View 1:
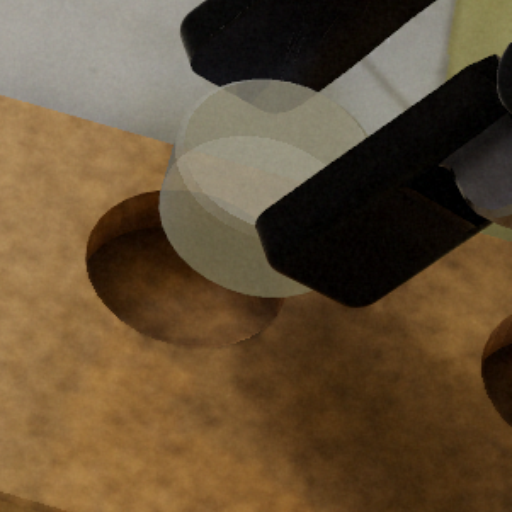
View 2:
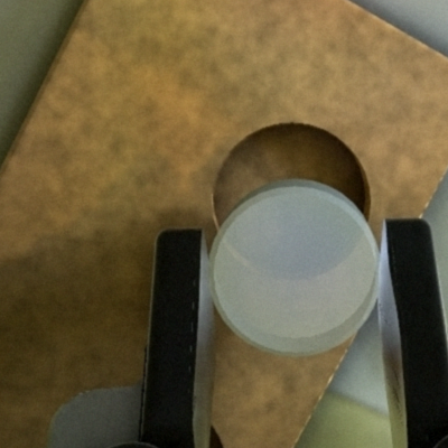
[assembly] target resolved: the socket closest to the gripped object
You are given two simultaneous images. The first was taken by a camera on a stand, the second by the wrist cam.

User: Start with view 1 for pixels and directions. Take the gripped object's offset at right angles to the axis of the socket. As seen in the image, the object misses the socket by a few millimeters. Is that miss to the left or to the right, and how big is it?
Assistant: To the right, 7.3 mm
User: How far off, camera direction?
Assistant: 3.9 mm too far from the camera.
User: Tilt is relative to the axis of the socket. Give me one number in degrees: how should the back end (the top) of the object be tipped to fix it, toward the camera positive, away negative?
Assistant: -3°
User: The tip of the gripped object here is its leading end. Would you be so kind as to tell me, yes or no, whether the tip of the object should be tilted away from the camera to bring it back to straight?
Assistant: No
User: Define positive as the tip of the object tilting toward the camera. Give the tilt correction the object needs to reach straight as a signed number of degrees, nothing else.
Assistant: 3
